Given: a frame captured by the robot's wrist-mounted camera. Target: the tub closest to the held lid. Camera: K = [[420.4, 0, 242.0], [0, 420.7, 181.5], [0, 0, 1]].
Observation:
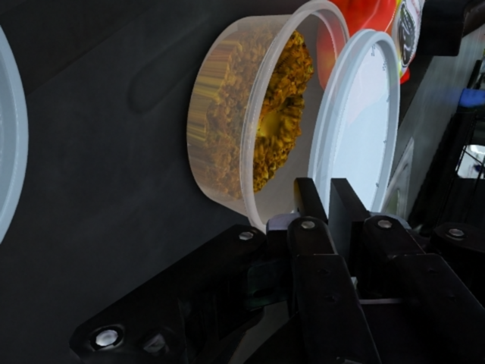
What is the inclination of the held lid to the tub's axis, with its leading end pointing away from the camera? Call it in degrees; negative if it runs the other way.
1
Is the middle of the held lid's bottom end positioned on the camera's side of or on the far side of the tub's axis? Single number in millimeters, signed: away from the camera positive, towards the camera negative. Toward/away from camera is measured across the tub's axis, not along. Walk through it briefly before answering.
Leading end at x=354, y=154, tub at x=310, y=129
Gap along the axis ≈ 20.8 mm
Pushed straight on, it lands at x=315, y=145
Its miss has a component of 9.5 px away from the camera
Scale that way ≈ 0.69 px/mm
Offset = 9.5 / 0.69 = 13.8 mm
So: 13.8
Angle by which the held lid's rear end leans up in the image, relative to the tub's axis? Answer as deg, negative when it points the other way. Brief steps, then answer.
Leading end at x=354, y=154
10 mm back along its center line: x=373, y=157
If it were straight, that would be at x=373, y=159
The difference has a component of 1.8 px up in the image
At about 2.04 px/mm, that's 1.8 / 2.04 = 0.9 mm
Its rear end leans asin(0.9 / 10) = 5° that way, so its leading end points down in the image
So: 5
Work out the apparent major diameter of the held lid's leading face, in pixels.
246 px
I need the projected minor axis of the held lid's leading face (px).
70 px
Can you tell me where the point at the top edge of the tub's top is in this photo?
x=340, y=8
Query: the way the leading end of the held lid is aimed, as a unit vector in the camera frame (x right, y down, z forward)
[-0.85, -0.18, 0.49]
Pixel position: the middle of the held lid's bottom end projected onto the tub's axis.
x=350, y=138
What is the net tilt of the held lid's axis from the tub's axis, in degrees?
5°
